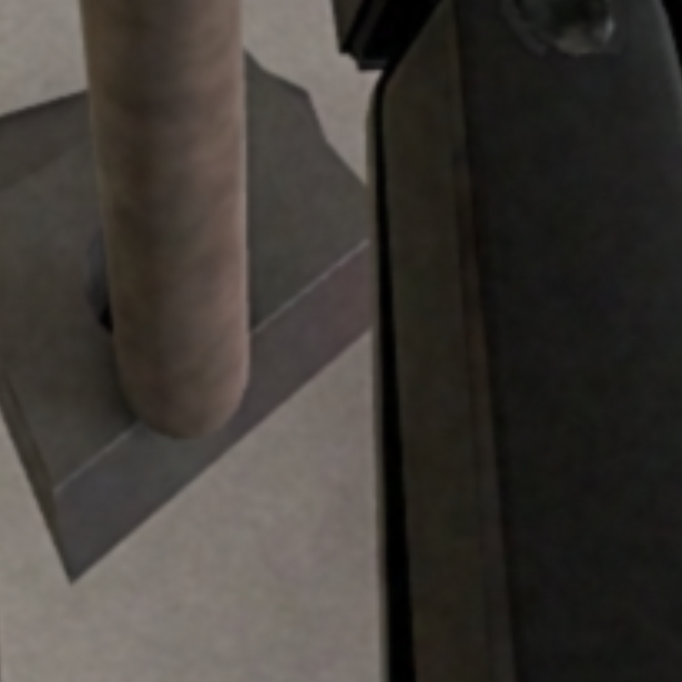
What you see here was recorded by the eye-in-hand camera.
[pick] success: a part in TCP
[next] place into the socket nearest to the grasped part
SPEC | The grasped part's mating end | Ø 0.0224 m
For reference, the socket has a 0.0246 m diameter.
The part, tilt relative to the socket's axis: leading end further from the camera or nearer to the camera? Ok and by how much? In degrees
further, 1°

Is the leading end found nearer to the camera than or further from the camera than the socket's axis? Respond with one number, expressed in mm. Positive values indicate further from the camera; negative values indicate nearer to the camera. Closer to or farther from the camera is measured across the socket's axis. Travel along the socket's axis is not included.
-15.0

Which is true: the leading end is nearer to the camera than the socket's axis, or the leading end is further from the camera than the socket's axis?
nearer
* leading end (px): (182,358)
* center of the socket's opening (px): (148,269)
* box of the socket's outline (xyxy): [82, 203, 215, 345]
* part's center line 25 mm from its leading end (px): (176,266)
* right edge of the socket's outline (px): (214,261)
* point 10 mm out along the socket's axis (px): (144,234)
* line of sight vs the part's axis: 27°

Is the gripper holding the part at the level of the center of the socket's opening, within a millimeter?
yes
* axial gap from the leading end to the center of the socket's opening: 0.7 mm
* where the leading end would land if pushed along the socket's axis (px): (182,360)
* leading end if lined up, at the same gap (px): (148,267)
